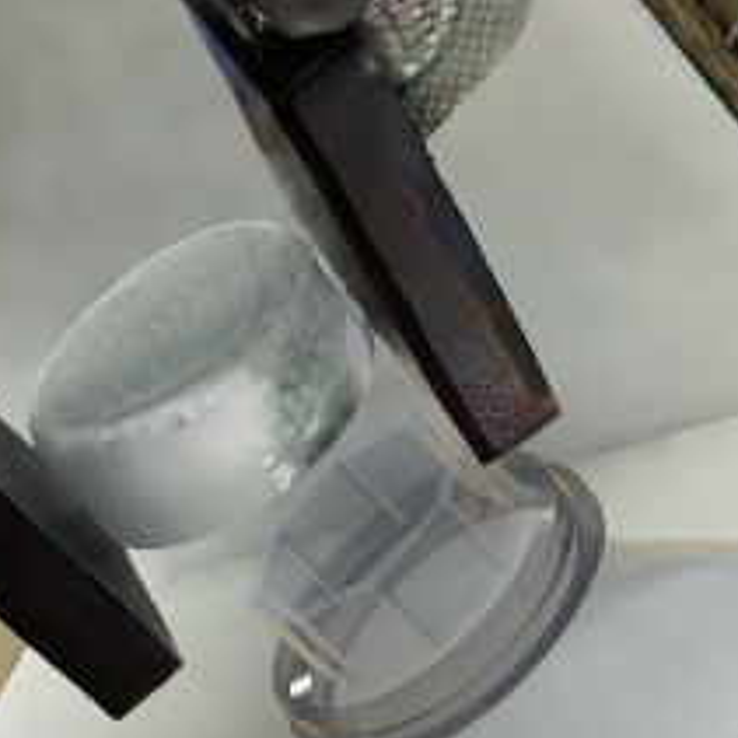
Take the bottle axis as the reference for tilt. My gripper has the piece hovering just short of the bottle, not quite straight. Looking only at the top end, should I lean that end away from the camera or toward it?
Away from the camera.

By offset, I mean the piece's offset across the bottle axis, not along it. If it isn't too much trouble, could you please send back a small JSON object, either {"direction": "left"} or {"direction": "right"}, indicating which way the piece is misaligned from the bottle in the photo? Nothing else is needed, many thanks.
{"direction": "left"}

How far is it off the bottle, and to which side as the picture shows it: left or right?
2.0 mm to the left

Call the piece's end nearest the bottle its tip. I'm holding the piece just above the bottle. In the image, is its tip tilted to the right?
No

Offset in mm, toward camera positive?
-9.2 mm
